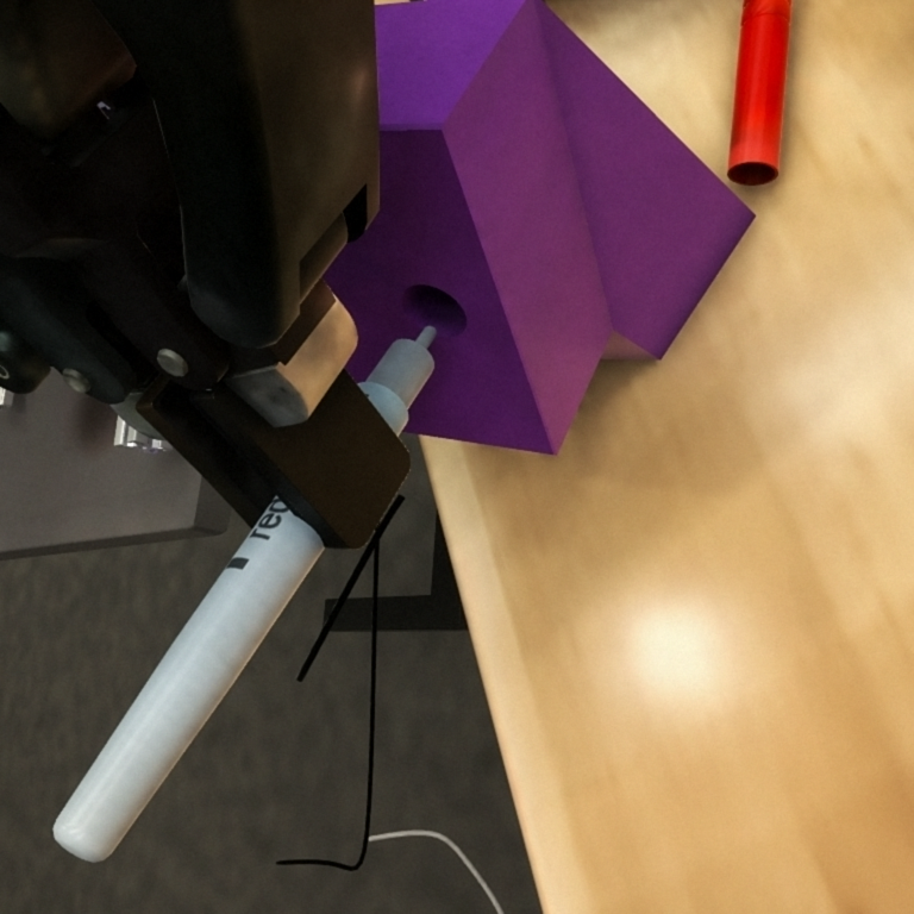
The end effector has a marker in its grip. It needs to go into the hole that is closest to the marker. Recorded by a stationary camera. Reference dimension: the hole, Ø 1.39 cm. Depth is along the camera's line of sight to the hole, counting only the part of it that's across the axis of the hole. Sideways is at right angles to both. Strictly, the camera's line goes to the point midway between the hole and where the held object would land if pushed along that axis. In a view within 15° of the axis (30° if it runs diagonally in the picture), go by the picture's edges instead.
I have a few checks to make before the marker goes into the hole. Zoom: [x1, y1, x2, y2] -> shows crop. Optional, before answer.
[340, 250, 550, 460]
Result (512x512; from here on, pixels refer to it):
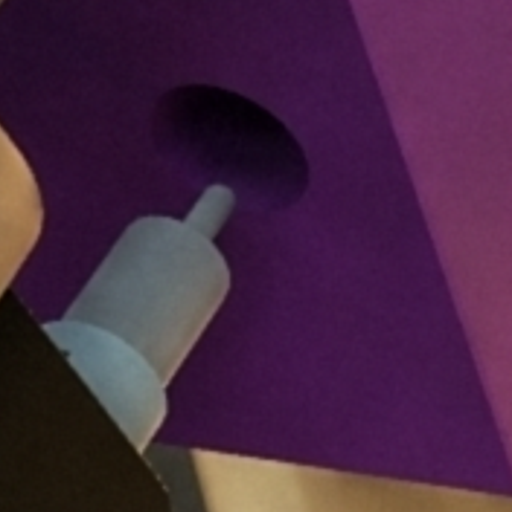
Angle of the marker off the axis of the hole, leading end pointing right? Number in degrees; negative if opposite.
3
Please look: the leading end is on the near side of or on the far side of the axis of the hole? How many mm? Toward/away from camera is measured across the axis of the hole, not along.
2 mm to the far side
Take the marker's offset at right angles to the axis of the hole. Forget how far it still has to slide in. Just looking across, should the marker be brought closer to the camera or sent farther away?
closer
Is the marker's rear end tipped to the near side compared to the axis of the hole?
Yes
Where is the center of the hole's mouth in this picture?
(228, 149)
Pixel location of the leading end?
(225, 190)
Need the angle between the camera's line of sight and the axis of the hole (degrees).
53
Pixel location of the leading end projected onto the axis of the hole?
(219, 165)
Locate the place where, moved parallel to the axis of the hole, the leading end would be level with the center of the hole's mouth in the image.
(235, 174)
